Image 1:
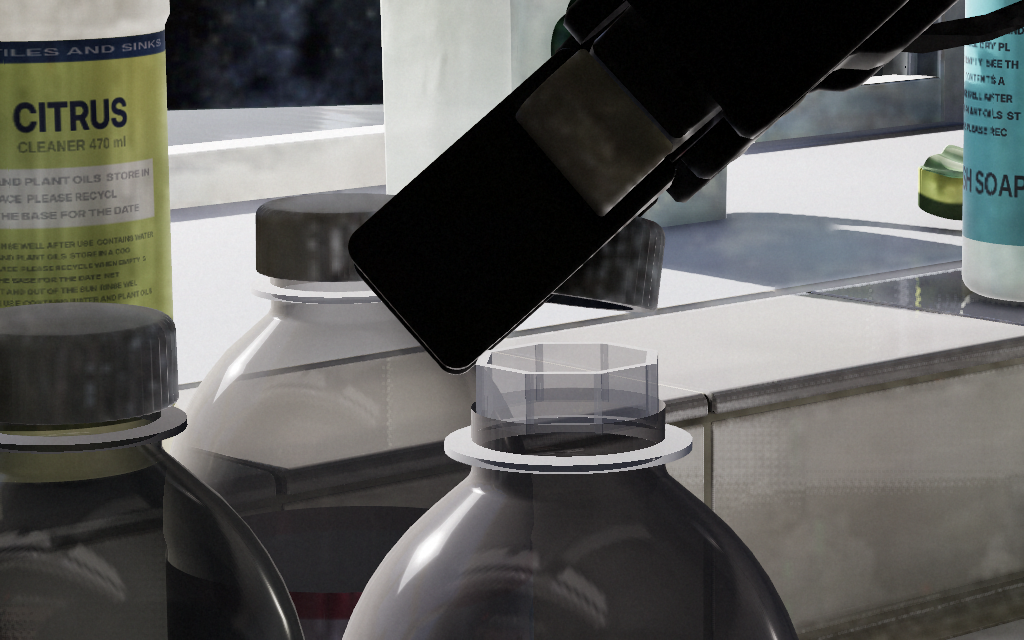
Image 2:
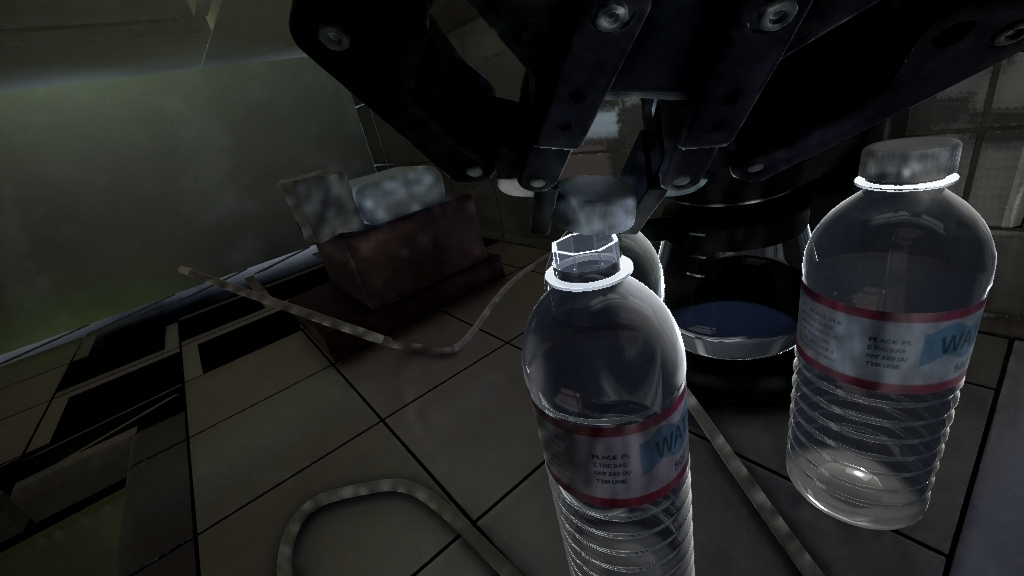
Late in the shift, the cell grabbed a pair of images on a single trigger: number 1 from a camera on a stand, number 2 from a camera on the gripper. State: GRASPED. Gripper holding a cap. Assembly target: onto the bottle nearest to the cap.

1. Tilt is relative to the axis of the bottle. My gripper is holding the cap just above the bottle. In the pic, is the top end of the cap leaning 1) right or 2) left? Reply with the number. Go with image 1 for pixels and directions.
1

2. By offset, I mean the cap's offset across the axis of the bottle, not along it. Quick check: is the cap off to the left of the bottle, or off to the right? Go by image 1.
It's off to the left.

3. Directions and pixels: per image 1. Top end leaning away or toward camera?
away

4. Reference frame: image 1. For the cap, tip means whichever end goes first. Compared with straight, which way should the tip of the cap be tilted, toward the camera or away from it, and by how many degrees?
Away from the camera, 12°

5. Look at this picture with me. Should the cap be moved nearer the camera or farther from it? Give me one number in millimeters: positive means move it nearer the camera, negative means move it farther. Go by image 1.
+3.9 mm
